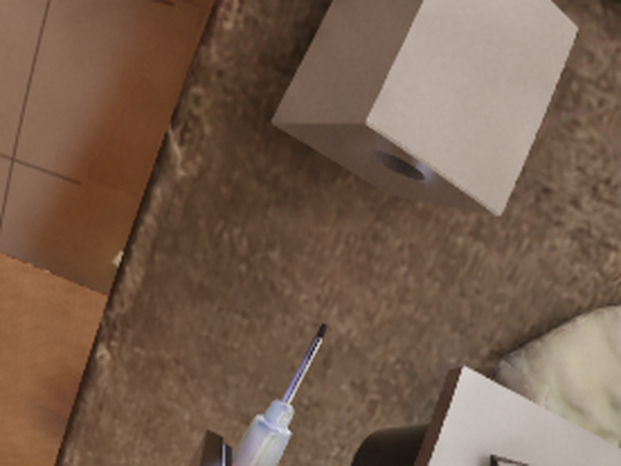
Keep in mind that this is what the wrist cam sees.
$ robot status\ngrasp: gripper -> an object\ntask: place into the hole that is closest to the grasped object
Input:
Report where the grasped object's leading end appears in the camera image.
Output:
(325, 323)
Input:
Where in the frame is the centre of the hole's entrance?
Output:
(396, 165)
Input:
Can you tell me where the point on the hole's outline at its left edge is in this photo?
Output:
(368, 151)
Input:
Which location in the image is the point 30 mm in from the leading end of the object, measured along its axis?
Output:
(260, 448)
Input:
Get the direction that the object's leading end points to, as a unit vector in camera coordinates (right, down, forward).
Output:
[0.45, -0.89, -0.06]
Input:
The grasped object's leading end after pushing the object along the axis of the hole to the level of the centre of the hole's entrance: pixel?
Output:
(397, 176)
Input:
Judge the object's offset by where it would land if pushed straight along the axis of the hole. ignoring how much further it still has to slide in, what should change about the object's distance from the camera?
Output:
make it closer
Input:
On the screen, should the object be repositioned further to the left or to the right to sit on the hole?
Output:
It should be repositioned further to the left.
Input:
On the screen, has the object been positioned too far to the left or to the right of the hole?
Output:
It has been positioned too far to the right.
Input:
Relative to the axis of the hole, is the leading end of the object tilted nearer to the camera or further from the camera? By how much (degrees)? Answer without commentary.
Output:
0 degrees
